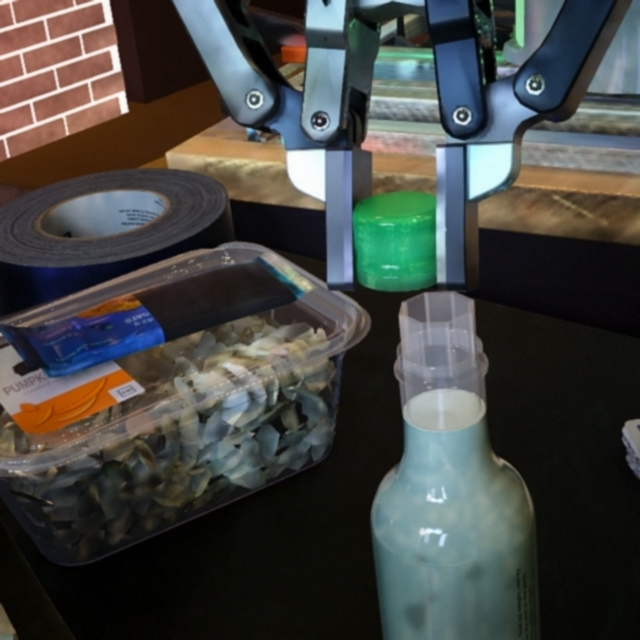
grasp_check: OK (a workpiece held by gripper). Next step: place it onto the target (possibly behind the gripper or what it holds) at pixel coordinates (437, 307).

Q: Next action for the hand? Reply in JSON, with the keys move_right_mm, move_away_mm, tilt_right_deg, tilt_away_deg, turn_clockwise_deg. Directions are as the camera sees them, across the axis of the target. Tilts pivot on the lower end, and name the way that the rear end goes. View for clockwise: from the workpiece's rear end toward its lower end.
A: {"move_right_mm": 8.3, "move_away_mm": -5.9, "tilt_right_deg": -1, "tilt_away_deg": -4, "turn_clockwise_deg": 0}
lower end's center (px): (403, 274)
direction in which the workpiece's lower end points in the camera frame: [0.09, 0.92, 0.39]
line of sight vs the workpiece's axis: 69°
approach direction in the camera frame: [0.11, 0.89, 0.45]
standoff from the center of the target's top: 7.7 mm
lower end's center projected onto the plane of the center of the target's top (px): (405, 300)
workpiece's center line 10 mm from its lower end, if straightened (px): (399, 240)
